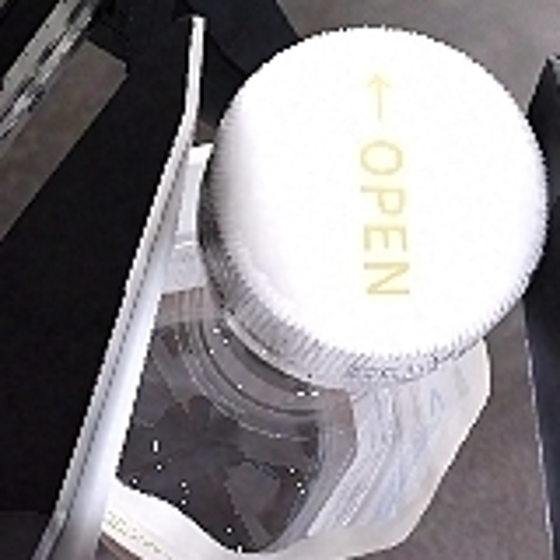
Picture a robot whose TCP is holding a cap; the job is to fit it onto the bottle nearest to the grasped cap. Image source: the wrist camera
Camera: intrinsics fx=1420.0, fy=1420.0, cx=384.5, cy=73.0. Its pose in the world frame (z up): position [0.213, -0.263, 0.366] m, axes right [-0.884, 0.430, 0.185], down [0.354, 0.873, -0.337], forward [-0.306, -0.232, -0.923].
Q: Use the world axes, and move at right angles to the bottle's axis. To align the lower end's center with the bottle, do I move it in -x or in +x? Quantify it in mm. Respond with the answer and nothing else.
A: 1 mm -x
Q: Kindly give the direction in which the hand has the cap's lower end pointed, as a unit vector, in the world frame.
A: [0.04, 0.04, -1.00]
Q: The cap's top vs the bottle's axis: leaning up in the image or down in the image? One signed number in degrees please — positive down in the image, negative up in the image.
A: -3
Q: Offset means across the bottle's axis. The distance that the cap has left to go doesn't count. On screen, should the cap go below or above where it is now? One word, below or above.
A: above
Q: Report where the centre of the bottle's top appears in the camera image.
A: (317,287)
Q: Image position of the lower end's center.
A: (354,232)
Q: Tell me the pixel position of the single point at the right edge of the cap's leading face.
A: (506,240)
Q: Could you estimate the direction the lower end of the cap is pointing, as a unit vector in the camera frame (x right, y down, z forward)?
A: [-0.20, 0.39, 0.90]
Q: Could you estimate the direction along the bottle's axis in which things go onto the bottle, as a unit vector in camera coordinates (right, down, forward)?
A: [-0.18, 0.34, 0.92]
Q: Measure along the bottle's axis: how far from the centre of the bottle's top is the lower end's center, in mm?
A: Can't tell exactly when looking along the axis: roughly 25 to 42 mm. A look from the side would settle it.
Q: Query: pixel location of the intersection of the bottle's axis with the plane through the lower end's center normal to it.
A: (361,226)
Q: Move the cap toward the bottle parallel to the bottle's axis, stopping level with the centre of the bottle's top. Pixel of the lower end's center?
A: (311,292)
